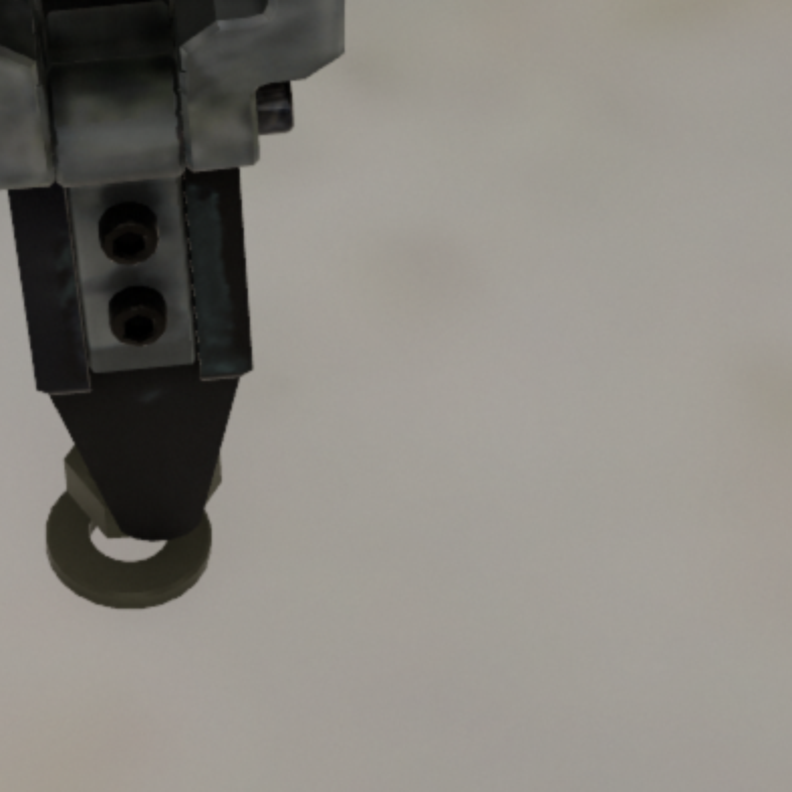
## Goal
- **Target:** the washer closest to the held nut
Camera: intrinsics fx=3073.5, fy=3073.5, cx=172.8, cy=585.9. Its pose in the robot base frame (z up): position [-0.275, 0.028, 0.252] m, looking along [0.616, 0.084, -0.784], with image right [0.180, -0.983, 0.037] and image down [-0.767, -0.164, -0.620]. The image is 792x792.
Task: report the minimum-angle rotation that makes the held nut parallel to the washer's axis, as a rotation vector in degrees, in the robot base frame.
[5, -2, 0]
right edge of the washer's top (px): (212, 533)
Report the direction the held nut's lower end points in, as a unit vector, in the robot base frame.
[-0.03, -0.09, -1.00]
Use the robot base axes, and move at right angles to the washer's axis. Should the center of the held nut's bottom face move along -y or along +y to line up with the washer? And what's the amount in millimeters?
1.0 mm +y
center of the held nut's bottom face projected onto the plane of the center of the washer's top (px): (143, 510)
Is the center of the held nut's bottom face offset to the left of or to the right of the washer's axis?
right
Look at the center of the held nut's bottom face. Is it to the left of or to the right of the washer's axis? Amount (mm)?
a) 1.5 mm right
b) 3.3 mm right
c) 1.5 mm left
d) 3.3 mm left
a
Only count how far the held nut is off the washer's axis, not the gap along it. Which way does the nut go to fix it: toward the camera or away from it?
Toward the camera, 2.8 mm.
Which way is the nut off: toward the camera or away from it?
Away from the camera, 2.8 mm.
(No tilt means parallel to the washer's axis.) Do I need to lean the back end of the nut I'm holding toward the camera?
Yes.
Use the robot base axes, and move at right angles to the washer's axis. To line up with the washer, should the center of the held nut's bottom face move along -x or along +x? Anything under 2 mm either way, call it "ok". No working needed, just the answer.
-x
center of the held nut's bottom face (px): (144, 491)
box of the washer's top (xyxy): [45, 466, 212, 595]
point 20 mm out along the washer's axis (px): (134, 402)
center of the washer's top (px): (128, 530)
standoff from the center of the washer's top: 3.0 mm
